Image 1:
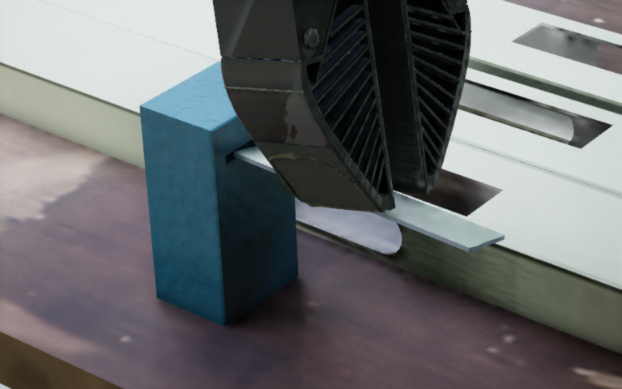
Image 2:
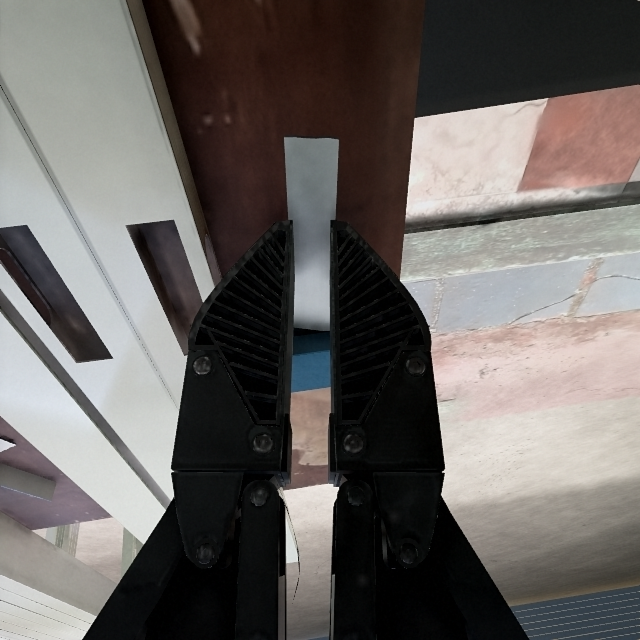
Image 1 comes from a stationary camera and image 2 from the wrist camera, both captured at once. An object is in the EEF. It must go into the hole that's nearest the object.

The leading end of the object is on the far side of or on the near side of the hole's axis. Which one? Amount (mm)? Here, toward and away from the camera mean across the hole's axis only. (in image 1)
0 mm

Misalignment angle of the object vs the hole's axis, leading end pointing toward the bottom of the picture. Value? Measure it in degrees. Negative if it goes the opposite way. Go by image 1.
-2

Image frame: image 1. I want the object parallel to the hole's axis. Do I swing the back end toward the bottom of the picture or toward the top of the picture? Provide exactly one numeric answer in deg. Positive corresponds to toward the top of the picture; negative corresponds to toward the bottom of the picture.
+2

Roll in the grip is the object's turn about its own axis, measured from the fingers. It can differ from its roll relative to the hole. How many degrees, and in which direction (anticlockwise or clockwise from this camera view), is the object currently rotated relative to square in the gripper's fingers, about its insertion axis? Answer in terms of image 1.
6°, clockwise

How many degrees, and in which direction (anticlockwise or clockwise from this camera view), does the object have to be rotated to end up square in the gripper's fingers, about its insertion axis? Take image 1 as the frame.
6°, anticlockwise

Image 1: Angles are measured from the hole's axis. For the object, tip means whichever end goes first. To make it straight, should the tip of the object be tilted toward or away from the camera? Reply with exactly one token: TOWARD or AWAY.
TOWARD

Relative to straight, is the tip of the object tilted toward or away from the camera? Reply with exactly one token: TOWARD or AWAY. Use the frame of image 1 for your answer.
AWAY

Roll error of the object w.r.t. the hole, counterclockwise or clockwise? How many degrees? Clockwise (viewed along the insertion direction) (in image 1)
clockwise, 13 deg

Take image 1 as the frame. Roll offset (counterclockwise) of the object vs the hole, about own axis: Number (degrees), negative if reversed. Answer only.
-13

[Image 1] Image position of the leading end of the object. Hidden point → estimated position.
[251, 149]

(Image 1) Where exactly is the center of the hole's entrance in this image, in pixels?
[245, 148]

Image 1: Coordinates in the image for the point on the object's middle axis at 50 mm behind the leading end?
[402, 209]

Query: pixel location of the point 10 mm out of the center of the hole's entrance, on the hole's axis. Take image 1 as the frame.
[275, 159]

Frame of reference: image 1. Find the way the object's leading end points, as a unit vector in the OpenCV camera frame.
[-0.74, -0.30, 0.60]

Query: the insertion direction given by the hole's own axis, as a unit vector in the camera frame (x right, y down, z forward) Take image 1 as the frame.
[-0.78, -0.29, 0.55]

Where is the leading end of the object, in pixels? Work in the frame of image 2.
[312, 328]

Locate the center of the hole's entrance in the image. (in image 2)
[312, 331]

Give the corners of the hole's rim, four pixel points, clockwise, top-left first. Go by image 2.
[292, 331], [332, 326], [332, 331], [292, 336]

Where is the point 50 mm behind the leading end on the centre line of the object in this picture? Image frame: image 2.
[311, 219]

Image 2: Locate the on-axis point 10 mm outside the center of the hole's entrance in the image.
[310, 313]

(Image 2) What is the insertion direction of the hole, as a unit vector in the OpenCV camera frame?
[0.06, 0.66, 0.75]

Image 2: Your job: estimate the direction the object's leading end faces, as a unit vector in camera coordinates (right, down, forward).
[-0.01, 0.66, 0.75]

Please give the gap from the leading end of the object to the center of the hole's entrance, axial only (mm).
2 mm

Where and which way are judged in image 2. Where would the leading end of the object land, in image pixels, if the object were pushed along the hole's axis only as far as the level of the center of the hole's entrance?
[312, 332]

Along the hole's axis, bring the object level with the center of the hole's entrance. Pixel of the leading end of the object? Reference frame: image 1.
[245, 146]

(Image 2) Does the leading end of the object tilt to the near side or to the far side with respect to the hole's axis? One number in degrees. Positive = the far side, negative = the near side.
+1
